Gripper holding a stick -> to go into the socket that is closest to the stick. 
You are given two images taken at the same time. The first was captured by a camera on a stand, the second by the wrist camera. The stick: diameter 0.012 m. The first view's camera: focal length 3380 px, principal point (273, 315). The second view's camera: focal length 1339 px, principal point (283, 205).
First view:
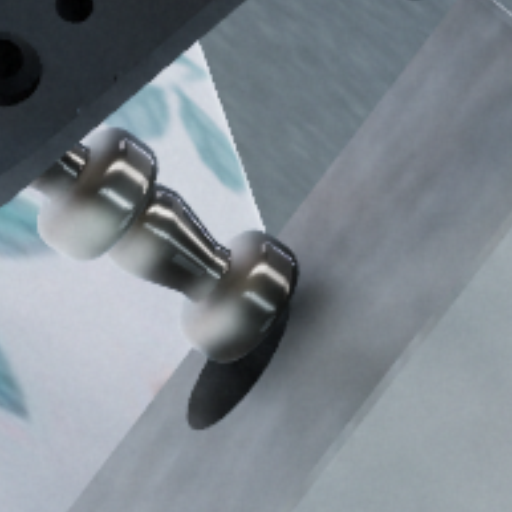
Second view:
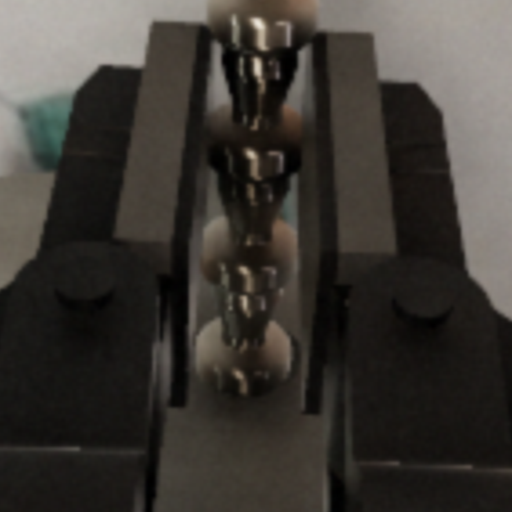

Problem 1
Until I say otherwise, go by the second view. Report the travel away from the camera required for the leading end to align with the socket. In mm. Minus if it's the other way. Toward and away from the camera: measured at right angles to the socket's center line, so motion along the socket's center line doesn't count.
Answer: +5.3
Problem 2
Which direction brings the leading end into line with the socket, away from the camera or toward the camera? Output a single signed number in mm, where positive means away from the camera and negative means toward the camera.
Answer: +5.3
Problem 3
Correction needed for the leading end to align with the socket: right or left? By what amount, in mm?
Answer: Right, 0.6 mm
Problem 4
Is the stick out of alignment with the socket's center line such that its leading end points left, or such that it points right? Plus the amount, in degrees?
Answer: Left, 0.7 degrees
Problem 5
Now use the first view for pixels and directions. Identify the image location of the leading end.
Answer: (263, 313)
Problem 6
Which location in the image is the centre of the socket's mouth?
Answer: (238, 360)
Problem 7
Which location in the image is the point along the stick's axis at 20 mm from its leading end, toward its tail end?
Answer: (84, 185)
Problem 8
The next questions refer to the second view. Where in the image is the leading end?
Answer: (242, 372)
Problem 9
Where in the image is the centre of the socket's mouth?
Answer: (247, 354)
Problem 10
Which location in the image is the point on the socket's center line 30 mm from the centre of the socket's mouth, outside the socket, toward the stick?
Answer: (256, 158)
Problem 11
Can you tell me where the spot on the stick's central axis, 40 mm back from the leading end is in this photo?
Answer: (257, 95)
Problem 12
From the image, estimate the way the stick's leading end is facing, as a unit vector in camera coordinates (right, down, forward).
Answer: [-0.06, 0.83, 0.55]
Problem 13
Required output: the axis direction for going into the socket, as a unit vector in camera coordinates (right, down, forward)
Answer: [-0.05, 0.84, 0.54]
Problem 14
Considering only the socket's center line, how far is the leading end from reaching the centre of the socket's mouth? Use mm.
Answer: 1.4 mm
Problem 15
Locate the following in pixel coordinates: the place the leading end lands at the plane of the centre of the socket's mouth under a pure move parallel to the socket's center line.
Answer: (241, 381)
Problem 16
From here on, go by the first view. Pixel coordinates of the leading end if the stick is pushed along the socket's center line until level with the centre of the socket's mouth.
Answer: (276, 322)
